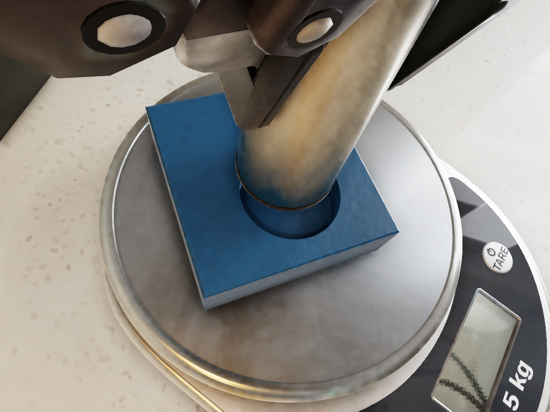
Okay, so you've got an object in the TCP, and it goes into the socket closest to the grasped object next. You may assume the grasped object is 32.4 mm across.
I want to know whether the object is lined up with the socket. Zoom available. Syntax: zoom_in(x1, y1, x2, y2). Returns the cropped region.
zoom_in(140, 30, 420, 310)
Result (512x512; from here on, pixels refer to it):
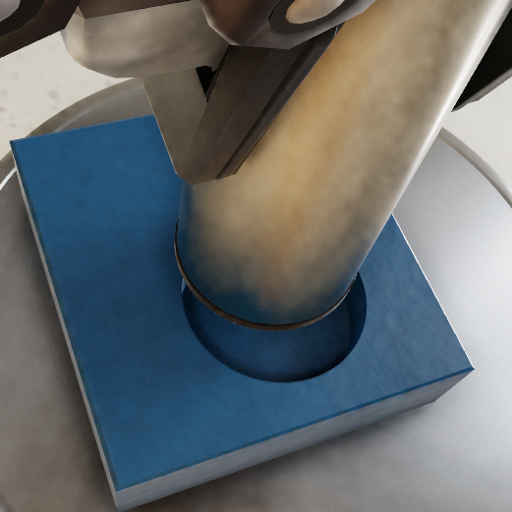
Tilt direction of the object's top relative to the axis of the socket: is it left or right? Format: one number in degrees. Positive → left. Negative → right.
+1
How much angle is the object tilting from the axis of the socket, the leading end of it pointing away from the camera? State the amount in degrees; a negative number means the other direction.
0
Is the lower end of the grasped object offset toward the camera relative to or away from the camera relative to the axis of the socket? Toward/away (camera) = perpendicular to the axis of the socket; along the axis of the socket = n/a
away
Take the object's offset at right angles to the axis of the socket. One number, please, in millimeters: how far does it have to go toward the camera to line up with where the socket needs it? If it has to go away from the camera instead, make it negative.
+3.3 mm
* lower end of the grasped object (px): (266, 247)
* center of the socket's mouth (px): (275, 294)
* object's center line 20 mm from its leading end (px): (289, 178)
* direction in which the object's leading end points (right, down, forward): [-0.14, 0.42, 0.89]
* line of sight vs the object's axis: 33 degrees
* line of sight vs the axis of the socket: 30 degrees
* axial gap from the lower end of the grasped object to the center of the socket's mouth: 8.5 mm
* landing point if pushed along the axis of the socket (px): (258, 271)
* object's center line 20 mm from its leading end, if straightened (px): (290, 179)
